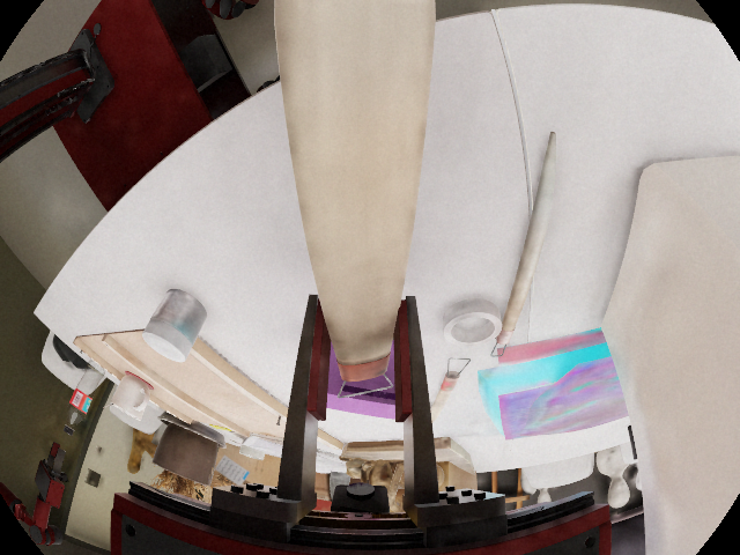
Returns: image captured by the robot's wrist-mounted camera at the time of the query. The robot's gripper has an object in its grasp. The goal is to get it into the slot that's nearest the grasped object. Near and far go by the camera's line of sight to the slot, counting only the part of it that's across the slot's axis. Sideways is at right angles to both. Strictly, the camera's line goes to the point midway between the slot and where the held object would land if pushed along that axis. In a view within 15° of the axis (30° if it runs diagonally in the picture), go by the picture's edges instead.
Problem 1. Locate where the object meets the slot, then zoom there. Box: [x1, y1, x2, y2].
[240, 240, 460, 460]
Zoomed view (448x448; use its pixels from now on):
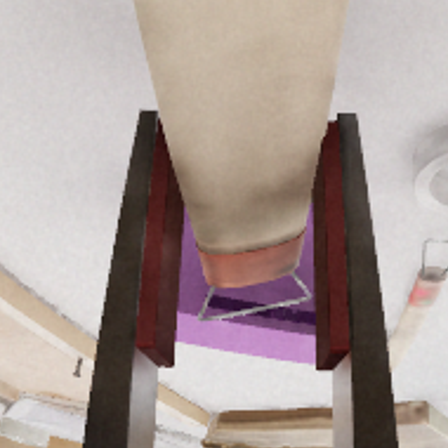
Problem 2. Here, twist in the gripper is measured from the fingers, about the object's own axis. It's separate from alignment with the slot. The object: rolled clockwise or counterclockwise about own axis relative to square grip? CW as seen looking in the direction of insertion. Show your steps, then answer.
Across its leading end, its midline runs from (198, 321) to (310, 298)
Square in the fingers, that would run from (197, 308) to (312, 310)
So it's rolled about 13° counterclockwise
Final answer: Counterclockwise
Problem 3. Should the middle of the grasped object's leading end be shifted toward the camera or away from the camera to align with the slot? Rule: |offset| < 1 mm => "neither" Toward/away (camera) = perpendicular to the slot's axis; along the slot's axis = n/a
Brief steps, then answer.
Leading end at (255, 310), slot at (264, 310)
Gap along the axis ≈ 8.2 mm
Pushed straight in, it lands at (251, 318)
Its miss has a component of 11.5 px toward the camera
Scale that way ≈ 2.44 px/mm
Offset = 11.5 / 2.44 = 4.7 mm
Final answer: Away
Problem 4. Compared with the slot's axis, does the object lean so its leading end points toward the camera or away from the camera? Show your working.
If it were straight, the object would be seen about 23° from end-on
It's seen about 13° from end-on
Its tail end leans 23 - 13 = 10° toward the camera, so its leading end points away from the camera
Final answer: Away
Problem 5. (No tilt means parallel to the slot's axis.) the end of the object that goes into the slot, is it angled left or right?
right
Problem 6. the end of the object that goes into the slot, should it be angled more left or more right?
left
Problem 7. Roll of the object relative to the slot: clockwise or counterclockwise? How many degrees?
Counterclockwise, 20°
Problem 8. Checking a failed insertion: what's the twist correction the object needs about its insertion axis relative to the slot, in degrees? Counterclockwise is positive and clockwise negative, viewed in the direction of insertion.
-20°
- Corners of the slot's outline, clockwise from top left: (205, 293), (324, 313), (323, 326), (203, 306)
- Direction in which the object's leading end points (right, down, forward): [-0.01, 0.58, 0.81]
